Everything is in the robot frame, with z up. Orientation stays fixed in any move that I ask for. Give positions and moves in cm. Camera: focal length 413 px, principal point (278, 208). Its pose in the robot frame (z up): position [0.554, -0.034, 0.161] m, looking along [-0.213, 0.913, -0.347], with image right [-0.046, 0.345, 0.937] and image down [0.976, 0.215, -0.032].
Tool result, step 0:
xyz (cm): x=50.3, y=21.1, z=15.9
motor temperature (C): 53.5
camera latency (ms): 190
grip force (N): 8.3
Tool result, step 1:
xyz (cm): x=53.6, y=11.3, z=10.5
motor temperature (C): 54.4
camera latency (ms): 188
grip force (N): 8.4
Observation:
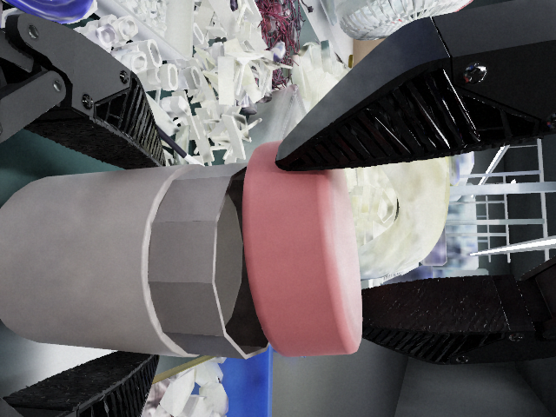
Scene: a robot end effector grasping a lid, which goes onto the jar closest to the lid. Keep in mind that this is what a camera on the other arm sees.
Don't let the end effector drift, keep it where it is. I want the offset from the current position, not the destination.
x=0.0, y=0.0, z=0.0
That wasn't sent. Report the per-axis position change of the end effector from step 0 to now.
x=3.3, y=-9.8, z=-5.4
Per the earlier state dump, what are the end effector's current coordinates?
x=53.6, y=11.3, z=10.5
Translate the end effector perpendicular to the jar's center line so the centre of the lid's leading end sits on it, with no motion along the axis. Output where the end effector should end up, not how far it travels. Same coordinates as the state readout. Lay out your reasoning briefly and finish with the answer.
Now at x=53.6, y=11.3, z=10.5
Move by x=0.4, y=-0.3, z=0.0
x: 53.6 + 0.4 = 54.0
y: 11.3 - 0.3 = 11.0
z: 10.5 + 0.0 = 10.5
=> x=54.0, y=11.0, z=10.5
